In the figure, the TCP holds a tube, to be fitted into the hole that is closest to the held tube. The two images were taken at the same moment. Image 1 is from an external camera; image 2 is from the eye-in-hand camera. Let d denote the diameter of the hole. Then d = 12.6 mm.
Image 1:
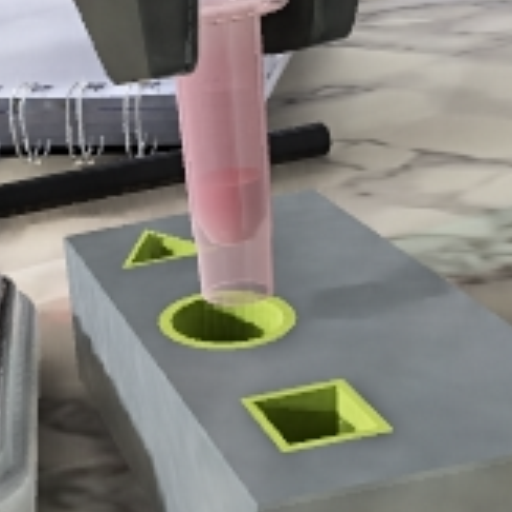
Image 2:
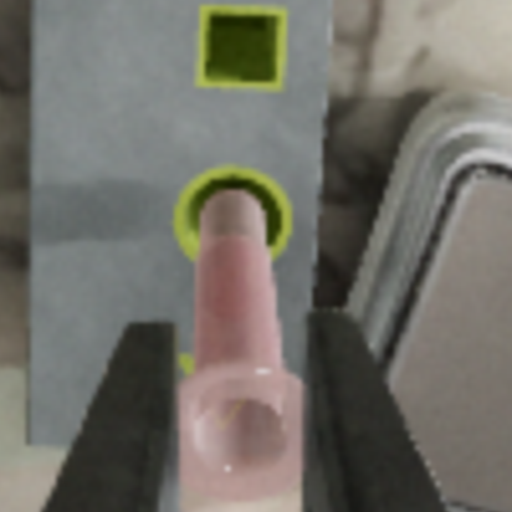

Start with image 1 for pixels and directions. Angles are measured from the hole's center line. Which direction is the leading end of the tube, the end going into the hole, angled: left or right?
right
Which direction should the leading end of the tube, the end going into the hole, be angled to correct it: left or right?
left
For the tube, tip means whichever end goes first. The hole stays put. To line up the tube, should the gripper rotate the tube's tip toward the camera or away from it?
Rotate the tip 4° away from the camera.
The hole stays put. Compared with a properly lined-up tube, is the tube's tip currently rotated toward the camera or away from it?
The tip is rotated 4° toward the camera.
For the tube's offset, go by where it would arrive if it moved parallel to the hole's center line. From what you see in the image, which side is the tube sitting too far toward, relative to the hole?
The right
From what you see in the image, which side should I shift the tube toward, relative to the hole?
The left
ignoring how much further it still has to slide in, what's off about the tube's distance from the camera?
it's too close
